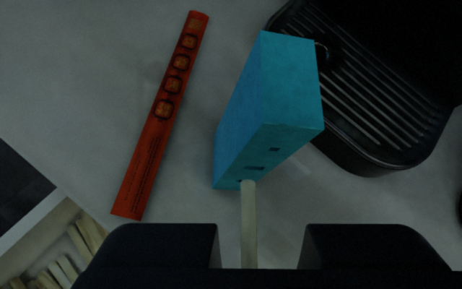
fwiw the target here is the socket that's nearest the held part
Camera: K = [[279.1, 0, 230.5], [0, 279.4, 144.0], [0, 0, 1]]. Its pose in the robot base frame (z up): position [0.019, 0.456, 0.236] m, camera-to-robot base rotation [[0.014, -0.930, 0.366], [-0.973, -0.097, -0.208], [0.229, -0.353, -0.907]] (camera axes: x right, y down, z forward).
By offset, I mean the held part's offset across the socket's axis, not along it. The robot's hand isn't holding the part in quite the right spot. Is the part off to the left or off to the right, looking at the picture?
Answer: It's off to the left.
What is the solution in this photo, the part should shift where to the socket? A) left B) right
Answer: B
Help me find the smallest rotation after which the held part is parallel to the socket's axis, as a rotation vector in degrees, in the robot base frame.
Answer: [0, 0, 0]
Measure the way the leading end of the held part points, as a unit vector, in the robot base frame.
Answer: [1.00, 0.00, 0.00]
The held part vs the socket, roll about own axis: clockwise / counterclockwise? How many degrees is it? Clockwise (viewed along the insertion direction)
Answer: Can't tell exactly from this view: probably between 19° clockwise and 11° counterclockwise. I'd look again from closer, or from another side.
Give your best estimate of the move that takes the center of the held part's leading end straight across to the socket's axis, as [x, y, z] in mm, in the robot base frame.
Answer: [0.0, -5.7, -5.3]
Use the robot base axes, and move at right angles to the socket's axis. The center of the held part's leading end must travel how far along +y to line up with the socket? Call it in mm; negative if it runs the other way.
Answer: -6
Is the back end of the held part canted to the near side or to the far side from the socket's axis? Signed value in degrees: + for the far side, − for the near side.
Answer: 0
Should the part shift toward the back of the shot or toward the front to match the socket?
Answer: Toward the back
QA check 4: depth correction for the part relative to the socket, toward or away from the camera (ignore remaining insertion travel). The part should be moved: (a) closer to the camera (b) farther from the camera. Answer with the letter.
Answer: b
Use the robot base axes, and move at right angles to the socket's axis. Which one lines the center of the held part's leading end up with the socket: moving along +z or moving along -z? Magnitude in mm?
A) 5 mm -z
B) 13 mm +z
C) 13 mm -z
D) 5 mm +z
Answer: A
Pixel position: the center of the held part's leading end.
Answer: (247, 179)
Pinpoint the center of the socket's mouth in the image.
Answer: (253, 168)
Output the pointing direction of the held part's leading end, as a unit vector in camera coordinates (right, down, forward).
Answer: [0.01, -0.93, 0.37]
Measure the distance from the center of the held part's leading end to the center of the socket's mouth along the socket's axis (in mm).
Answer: 10 mm
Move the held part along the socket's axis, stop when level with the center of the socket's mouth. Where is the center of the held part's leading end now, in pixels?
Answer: (247, 165)
